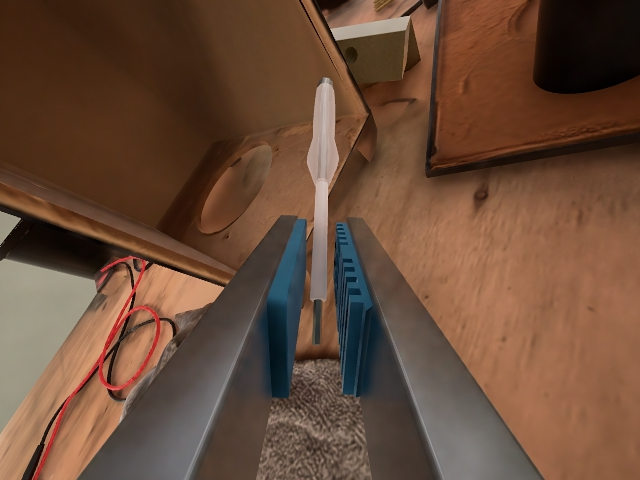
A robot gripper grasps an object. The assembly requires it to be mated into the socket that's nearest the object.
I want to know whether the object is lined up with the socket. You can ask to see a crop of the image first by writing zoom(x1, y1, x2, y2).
zoom(270, 0, 410, 140)
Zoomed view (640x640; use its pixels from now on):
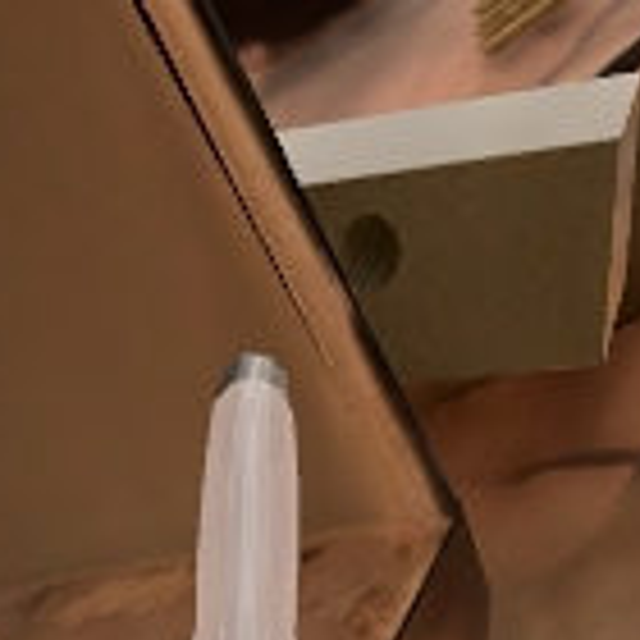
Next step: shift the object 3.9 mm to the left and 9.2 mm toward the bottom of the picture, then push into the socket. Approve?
No. Swing the object's tail end 15° to the left and 5° toward the top of the picture, pivoting on its leading end. Then make that move, and slide it straight in.
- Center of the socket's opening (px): x=368, y=254
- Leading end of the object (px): x=252, y=391
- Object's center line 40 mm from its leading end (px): x=246, y=587
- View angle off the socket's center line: 19°
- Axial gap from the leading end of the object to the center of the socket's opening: 86.8 mm
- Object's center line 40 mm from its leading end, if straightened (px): x=142, y=544
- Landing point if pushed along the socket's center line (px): x=397, y=190
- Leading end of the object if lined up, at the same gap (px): x=222, y=466
